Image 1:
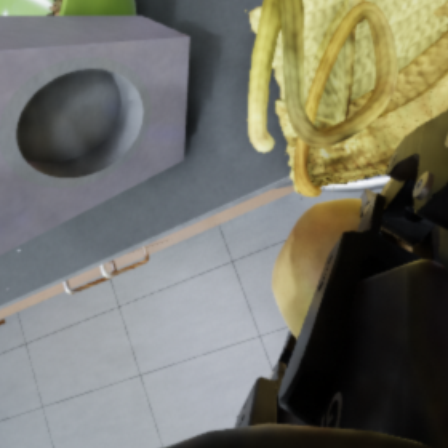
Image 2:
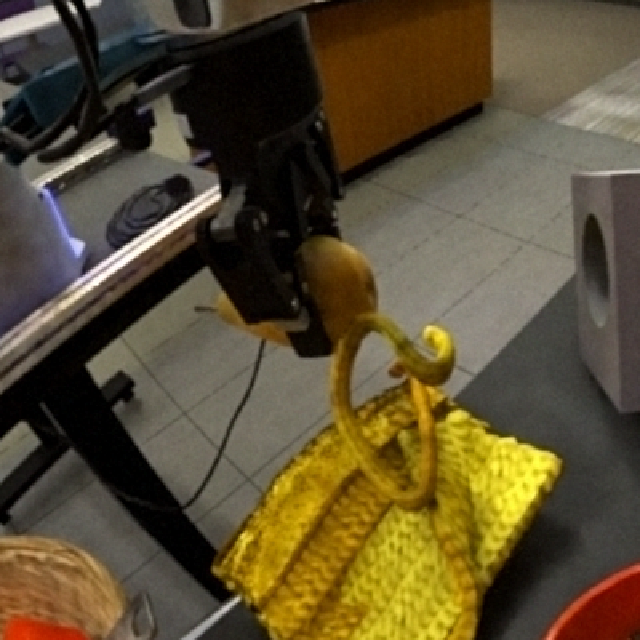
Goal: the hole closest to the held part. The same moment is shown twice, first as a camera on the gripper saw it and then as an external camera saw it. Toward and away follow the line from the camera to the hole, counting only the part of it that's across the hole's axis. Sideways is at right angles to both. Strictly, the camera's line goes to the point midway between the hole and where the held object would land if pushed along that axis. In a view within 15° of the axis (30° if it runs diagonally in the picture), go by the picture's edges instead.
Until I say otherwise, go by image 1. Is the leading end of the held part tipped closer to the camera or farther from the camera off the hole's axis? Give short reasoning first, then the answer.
If it were straight, the held part would be seen about 80° from end-on
It's seen about 88° from end-on
Its rear end leans 88 - 80 = 8° farther from the camera, so its leading end points closer to the camera
So: closer
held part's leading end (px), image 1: (286, 240)
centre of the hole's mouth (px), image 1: (91, 125)
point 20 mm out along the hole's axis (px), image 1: (116, 141)
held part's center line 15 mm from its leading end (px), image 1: (315, 256)
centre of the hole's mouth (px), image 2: (594, 270)
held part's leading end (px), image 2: (371, 288)
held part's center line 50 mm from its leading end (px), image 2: (292, 299)
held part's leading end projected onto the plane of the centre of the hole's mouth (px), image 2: (594, 273)
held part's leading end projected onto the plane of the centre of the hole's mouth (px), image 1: (95, 128)
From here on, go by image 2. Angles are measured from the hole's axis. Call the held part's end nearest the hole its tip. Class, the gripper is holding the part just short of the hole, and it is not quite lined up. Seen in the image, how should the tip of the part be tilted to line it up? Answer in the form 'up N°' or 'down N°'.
down 5°
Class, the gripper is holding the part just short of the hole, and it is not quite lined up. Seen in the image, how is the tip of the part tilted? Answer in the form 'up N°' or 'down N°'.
up 5°
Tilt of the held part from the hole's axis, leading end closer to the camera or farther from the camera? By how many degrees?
closer, 6°
